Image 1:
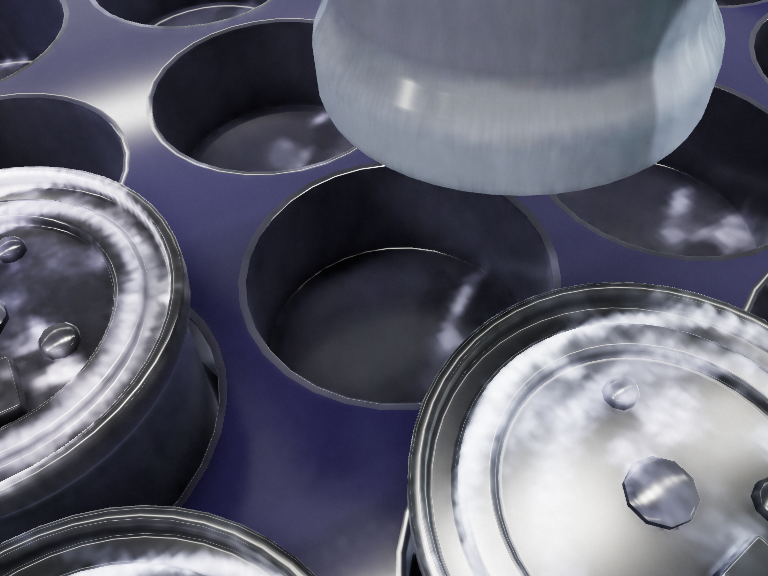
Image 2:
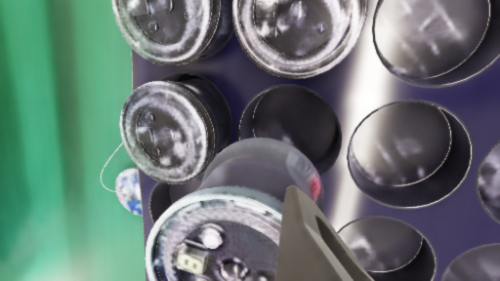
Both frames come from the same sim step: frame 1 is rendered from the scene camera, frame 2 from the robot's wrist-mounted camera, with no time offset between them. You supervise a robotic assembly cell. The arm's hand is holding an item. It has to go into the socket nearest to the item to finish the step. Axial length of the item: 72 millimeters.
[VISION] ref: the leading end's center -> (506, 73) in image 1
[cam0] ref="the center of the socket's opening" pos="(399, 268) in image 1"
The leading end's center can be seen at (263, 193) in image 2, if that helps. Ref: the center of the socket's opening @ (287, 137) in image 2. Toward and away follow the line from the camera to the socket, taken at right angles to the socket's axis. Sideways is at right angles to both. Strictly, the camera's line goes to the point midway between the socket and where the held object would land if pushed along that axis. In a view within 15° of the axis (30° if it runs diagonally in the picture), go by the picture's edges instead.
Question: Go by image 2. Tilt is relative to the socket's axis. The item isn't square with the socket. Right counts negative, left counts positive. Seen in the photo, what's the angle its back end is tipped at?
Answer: -4°
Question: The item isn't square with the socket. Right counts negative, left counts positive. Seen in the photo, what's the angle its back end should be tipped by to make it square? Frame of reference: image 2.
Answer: 4°
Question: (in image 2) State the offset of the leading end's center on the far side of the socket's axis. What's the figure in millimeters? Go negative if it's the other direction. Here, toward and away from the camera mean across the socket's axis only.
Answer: 20.9
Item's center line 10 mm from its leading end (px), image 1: (511, 23)
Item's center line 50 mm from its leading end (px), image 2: (244, 244)
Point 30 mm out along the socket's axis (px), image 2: (280, 151)
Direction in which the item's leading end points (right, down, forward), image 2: [0.21, -0.30, 0.93]
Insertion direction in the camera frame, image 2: [0.27, -0.29, 0.92]
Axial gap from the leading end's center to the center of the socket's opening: 50.0 mm
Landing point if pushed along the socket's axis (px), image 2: (278, 163)
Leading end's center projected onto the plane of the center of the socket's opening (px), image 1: (482, 248)
